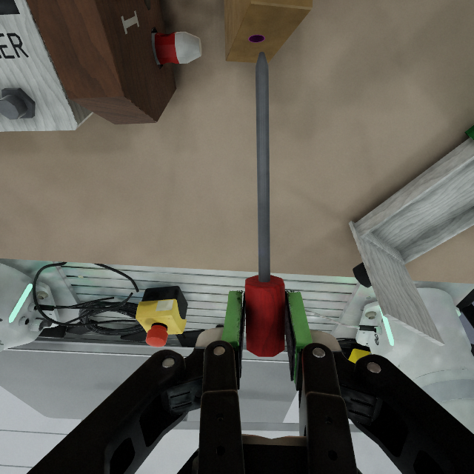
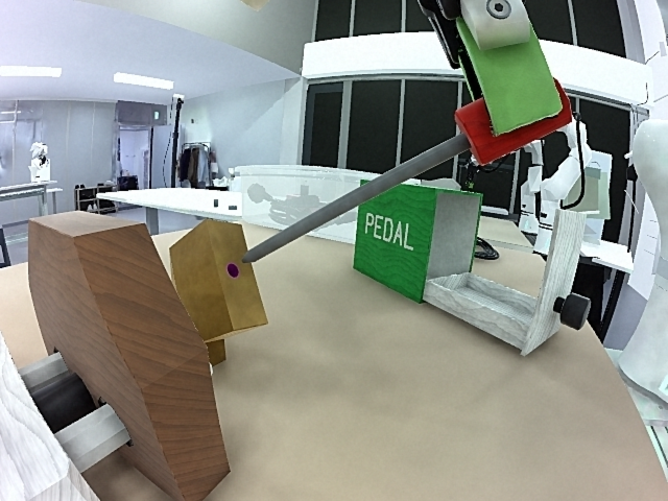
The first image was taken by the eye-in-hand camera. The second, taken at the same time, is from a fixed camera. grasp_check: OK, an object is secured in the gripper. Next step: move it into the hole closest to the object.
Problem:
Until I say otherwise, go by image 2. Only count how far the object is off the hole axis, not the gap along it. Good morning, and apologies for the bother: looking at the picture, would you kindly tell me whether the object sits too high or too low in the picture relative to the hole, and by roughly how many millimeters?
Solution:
Too high, by 1.5 mm
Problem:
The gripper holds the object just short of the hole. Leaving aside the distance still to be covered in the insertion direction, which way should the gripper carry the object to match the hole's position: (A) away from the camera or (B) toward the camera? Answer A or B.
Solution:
B
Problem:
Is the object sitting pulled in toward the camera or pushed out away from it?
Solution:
Pushed out away from the camera, 2.4 mm.
